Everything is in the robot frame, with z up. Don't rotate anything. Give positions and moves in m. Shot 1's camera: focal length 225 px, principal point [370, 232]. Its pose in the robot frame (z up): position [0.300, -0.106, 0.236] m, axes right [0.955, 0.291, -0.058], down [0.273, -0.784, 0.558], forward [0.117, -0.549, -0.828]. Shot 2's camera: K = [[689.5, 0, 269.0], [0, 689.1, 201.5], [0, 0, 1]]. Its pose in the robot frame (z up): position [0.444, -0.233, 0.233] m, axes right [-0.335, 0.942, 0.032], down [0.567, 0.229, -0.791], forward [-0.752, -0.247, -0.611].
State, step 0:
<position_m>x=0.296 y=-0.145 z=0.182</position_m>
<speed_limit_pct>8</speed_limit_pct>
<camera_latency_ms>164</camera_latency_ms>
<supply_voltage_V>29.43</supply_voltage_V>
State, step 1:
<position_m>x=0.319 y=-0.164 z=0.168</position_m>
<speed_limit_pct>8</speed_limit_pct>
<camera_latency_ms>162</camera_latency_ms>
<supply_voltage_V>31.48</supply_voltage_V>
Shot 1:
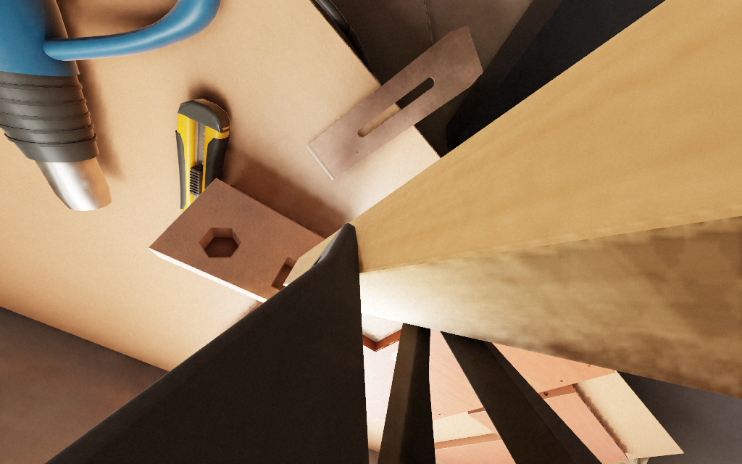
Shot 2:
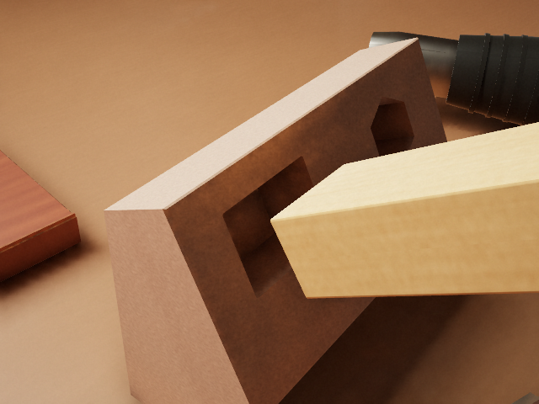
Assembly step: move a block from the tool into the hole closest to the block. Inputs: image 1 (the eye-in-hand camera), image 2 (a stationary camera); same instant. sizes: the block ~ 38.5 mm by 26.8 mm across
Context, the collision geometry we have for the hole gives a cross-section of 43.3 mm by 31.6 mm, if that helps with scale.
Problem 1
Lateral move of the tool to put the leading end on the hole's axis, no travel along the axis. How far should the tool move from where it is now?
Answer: x=-0.005 y=0.002 z=-0.001
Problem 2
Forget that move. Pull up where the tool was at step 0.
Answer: x=0.296 y=-0.145 z=0.182
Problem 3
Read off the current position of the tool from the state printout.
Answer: x=0.319 y=-0.164 z=0.168
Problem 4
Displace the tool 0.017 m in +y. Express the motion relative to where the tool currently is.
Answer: x=0.000 y=0.017 z=0.000
